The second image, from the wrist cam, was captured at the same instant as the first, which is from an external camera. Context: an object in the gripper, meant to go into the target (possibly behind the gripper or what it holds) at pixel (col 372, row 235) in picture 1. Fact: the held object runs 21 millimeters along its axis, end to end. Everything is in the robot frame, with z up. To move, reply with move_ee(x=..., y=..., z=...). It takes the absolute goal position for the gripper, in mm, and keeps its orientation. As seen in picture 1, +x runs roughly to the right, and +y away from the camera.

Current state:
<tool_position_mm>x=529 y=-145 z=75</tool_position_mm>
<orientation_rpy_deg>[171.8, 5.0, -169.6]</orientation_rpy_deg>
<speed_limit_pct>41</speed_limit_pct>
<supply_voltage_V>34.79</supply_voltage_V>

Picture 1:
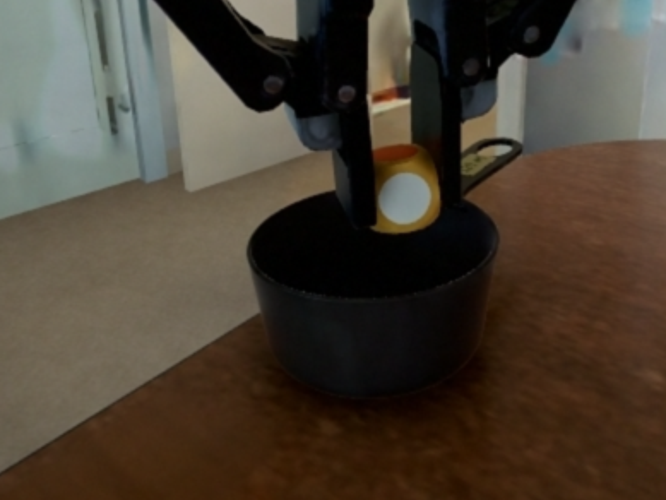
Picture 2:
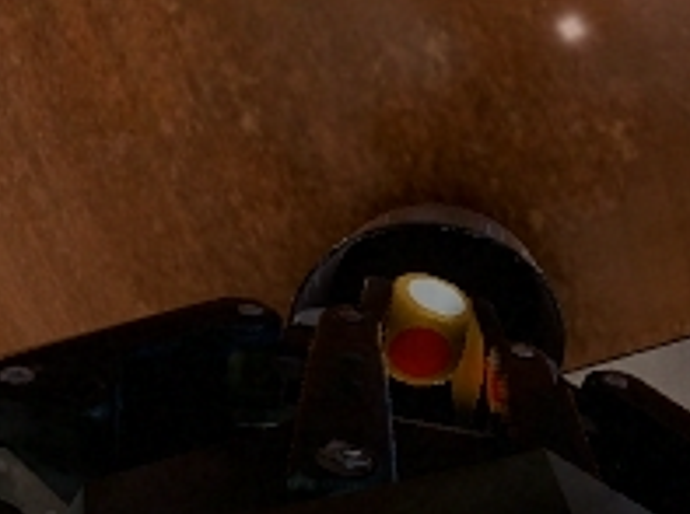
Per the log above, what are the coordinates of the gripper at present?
x=529 y=-145 z=75

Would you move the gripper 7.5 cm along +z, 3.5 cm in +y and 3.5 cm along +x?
move_ee(x=564, y=-110, z=150)
